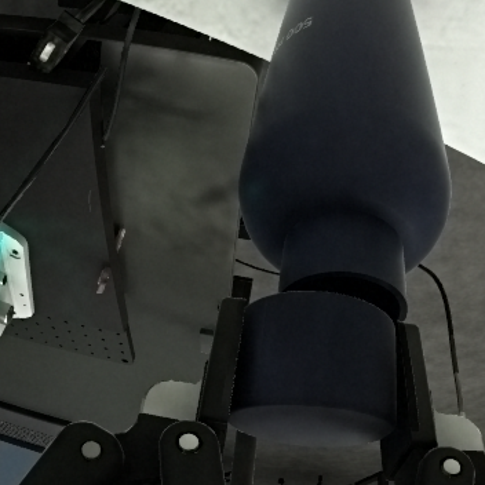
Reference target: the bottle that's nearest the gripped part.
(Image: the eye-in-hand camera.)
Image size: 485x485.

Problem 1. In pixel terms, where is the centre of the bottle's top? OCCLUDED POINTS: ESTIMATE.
(341, 312)
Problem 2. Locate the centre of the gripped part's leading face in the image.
(316, 328)
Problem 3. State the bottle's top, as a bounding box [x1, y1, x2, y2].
[275, 271, 407, 345]
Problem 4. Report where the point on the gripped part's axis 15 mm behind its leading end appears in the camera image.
(313, 380)
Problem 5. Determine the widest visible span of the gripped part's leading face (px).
157
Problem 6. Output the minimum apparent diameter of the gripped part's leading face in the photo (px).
69
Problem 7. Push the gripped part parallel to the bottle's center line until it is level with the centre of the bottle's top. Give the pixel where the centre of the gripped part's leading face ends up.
(317, 310)
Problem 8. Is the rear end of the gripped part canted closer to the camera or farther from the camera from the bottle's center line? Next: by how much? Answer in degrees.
6.2° farther
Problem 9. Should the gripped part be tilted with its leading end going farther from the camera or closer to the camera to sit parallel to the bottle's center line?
farther
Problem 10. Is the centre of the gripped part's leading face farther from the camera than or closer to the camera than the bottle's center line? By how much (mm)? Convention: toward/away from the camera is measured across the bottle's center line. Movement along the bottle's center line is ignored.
0 mm
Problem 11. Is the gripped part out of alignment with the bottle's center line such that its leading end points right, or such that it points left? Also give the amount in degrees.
0.5° right
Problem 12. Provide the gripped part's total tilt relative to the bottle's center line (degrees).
6.2
